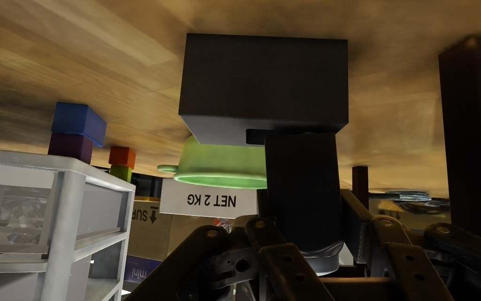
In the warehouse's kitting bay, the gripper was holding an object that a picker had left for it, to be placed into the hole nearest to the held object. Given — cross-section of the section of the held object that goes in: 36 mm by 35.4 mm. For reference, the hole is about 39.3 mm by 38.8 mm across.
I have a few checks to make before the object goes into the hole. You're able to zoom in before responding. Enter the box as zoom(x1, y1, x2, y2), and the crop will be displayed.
zoom(170, 40, 430, 300)
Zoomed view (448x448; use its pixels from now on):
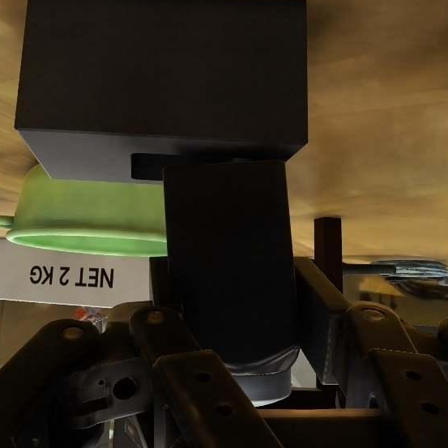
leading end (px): [223, 172]
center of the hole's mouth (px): [186, 170]
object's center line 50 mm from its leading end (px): [230, 332]
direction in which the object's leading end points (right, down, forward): [-0.02, -0.99, 0.14]
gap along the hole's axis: 4.2 mm
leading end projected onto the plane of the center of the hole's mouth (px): [223, 160]
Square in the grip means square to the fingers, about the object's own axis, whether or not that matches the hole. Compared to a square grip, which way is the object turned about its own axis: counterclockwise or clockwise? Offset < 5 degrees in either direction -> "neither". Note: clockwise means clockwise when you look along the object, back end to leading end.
counterclockwise
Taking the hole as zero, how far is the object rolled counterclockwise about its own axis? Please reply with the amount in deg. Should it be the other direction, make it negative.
11
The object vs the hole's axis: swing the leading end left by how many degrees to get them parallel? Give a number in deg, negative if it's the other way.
-4
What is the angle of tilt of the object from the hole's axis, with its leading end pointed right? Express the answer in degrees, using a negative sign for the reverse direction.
-4
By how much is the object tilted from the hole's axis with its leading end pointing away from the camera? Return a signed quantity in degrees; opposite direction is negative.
-4
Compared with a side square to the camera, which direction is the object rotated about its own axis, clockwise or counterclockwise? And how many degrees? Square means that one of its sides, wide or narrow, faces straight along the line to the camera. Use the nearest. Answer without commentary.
0 degrees
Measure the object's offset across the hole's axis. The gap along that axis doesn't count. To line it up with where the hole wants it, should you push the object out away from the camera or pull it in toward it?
Push out
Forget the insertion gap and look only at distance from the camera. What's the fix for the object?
Move it away from the camera.
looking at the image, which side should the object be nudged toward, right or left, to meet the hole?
left
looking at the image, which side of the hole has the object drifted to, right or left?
right
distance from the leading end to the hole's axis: 18.9 mm
